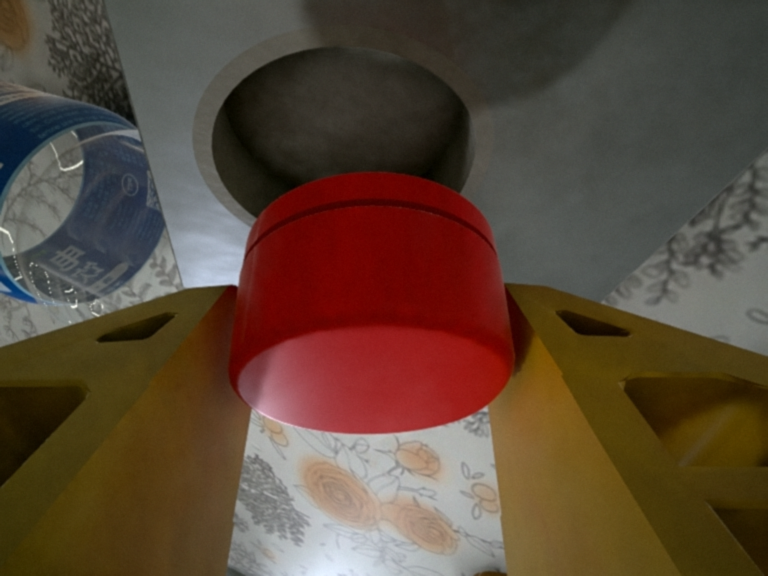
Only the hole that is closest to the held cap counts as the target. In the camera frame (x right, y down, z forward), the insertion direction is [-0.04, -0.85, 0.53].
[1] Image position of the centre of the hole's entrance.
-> [347, 167]

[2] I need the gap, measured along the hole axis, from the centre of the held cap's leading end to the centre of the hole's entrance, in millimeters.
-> 11 mm

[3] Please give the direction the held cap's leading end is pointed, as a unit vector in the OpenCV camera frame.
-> [-0.03, -0.83, 0.56]

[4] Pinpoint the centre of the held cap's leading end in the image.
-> [371, 262]

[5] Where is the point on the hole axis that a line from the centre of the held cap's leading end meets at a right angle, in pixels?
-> [347, 236]

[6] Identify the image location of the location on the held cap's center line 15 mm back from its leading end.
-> [373, 376]

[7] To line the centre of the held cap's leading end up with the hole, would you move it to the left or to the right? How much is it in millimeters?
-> Left, 3 mm

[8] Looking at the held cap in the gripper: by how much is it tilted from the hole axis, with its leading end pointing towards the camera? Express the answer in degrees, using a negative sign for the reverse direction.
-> -2

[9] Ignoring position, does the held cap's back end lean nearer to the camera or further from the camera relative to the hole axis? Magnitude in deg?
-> Nearer, 2°

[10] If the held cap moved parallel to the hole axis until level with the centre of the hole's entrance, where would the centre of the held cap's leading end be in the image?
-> [369, 196]

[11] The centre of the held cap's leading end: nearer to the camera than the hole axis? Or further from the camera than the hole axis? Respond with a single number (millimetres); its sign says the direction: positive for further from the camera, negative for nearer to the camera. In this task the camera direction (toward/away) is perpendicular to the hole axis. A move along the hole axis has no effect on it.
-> 5

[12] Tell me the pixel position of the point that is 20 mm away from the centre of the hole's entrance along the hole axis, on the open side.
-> [347, 308]
